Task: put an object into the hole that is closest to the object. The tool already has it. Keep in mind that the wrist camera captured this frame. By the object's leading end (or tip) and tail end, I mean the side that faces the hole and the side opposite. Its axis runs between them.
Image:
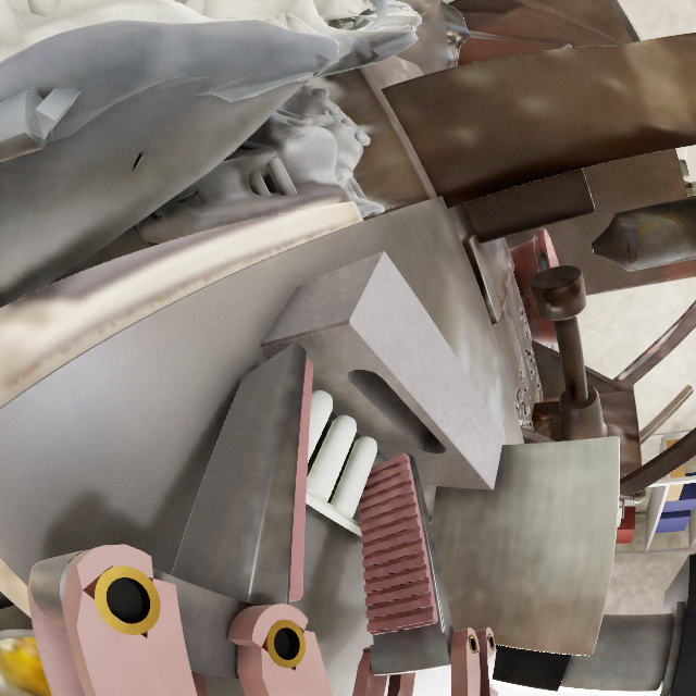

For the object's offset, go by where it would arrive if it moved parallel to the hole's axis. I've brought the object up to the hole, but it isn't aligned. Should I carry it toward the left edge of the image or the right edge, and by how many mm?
The right edge, 20.8 mm
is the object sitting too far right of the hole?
no
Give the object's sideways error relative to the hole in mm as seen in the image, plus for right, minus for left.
-20.8 mm
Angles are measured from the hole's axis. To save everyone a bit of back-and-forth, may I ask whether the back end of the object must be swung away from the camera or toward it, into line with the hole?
Away
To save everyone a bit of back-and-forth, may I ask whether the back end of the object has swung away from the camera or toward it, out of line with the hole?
Toward
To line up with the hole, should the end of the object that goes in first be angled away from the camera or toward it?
toward
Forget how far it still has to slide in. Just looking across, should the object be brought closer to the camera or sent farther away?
closer
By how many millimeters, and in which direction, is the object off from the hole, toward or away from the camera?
6.0 mm away from the camera
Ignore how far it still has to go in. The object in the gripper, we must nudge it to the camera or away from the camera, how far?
To the camera, 6.0 mm.
